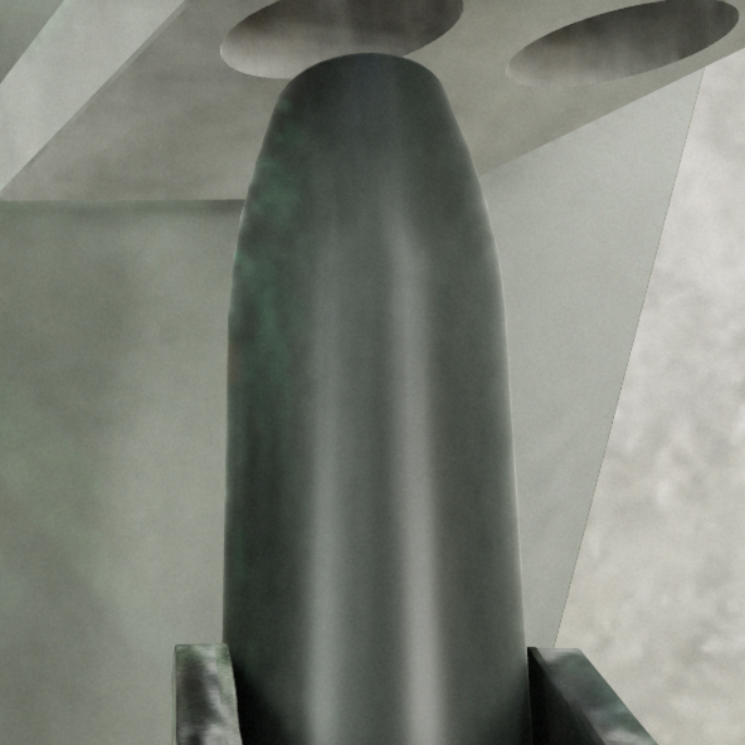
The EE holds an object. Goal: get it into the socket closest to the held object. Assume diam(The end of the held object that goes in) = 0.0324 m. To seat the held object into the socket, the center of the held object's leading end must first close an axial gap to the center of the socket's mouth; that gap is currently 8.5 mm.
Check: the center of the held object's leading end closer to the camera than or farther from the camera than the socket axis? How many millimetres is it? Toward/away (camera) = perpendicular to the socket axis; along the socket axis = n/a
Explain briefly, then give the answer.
Leading end at (358, 97), socket at (339, 32)
Gap along the axis ≈ 8.5 mm
Pushed straight in, it lands at (351, 42)
Its miss has a component of 12.1 px farther from the camera
Scale that way ≈ 2.42 px/mm
Offset = 12.1 / 2.42 = 5.0 mm
=> 5.0 mm farther
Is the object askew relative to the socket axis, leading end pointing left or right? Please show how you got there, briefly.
Leading end at (358, 97)
50 mm back along its center line: (365, 406)
If it were straight, that would be at (399, 424)
The difference has a component of 30.7 px left
At about 7.08 px/mm, that's 30.7 / 7.08 = 4.3 mm
Its back end leans asin(4.3 / 50) = 5° that way, so its leading end points right
=> right
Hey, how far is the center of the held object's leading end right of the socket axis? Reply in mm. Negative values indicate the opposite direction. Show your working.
Leading end at (358, 97), socket at (339, 32)
Gap along the axis ≈ 8.5 mm
Pushed straight in, it lands at (351, 42)
Its miss has a component of 10.7 px right
Scale that way ≈ 6.86 px/mm
Offset = 10.7 / 6.86 = 1.6 mm
=> +1.6
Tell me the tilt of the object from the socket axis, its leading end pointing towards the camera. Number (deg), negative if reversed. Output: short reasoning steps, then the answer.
If it were straight, the object would be seen about 72° from end-on
It's seen about 56° from end-on
Its back end leans 72 - 56 = 16° closer to the camera, so its leading end points farther from the camera
=> -16
